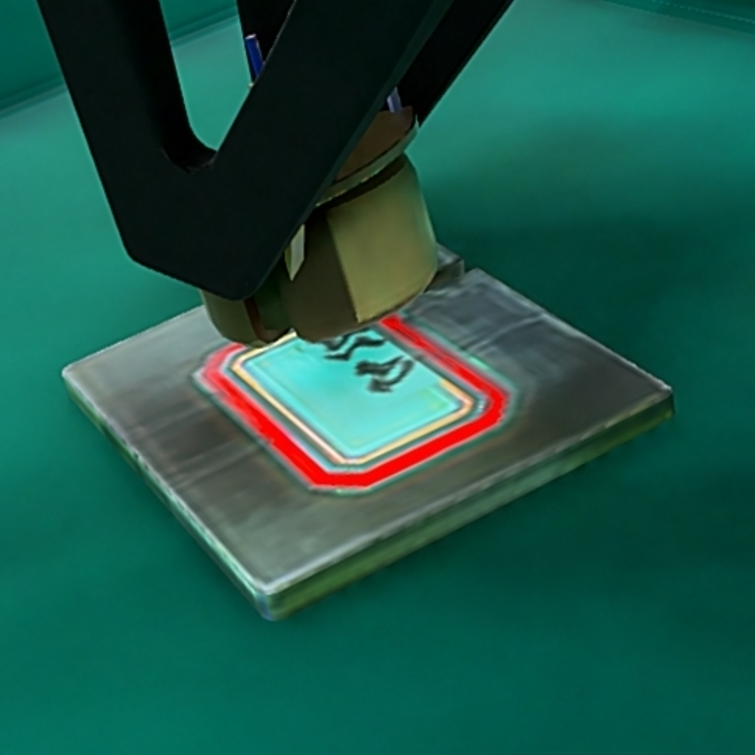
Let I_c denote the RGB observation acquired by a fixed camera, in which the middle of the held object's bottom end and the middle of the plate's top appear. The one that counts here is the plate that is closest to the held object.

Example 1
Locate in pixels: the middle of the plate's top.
(341, 371)

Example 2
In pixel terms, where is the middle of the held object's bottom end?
(329, 307)

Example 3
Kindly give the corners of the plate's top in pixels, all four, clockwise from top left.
(55, 366), (394, 213), (696, 379), (262, 602)

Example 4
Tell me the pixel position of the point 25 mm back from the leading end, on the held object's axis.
(264, 97)

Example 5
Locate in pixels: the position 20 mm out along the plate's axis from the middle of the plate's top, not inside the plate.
(305, 219)

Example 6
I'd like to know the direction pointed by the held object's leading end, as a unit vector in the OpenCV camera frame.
[0.31, 0.90, 0.31]

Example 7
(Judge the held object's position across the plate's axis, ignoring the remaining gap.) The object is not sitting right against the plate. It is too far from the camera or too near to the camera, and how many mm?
Too far from the camera, by 1.0 mm.

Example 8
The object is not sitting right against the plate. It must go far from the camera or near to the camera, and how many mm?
Near to the camera, by 1.0 mm.

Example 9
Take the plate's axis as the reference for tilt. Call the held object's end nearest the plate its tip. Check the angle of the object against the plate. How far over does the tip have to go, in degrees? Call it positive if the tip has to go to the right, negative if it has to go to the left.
-4°

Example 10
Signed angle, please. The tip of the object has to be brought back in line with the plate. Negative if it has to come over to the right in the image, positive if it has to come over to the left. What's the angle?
4°

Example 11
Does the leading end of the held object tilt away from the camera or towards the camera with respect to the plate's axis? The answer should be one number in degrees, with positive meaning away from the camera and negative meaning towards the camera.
-10

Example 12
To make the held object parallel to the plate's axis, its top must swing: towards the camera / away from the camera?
towards
